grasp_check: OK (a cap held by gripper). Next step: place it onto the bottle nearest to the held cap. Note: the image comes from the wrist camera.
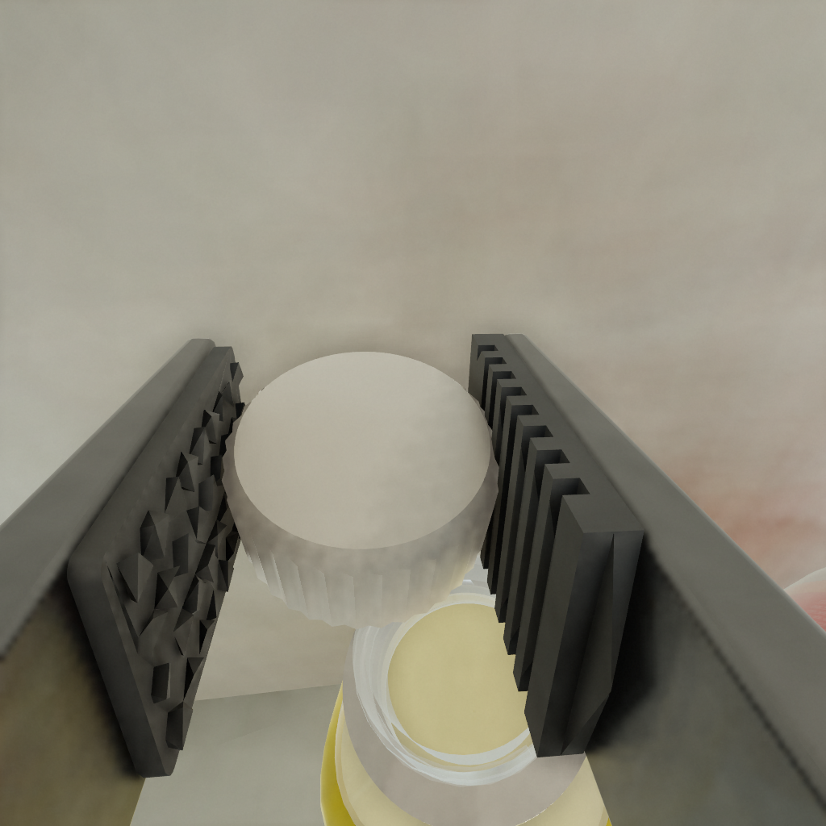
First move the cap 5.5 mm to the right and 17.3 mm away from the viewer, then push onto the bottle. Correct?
Not yet. That move goes the wrong way. Tilt the cap's back end 11° to the left, pivoting on its leading end. Shift the cap 5.5 mm to the right and 17.3 mm toward the viewer. Then slide it straight on.
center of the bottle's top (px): (458, 642)
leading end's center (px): (366, 512)
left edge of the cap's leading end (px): (244, 542)
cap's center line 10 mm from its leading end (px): (365, 464)
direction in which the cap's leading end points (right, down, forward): [-0.05, 0.68, 0.73]
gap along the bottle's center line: 5.9 mm
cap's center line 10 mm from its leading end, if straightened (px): (348, 468)
